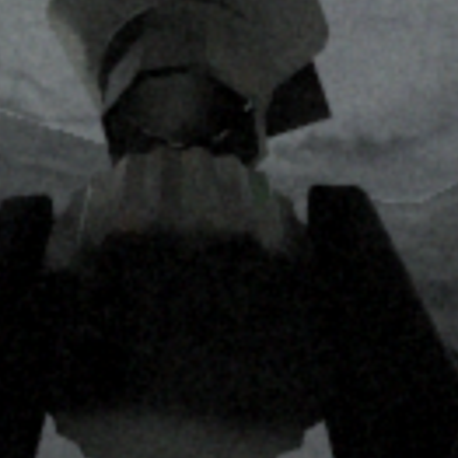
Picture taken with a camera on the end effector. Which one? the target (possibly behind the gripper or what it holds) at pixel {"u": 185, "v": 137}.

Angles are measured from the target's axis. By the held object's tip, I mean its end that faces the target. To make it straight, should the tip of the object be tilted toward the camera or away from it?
The tip should be tilted 11.8° toward the camera.
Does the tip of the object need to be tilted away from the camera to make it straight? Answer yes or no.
no
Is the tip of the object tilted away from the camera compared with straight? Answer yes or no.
yes
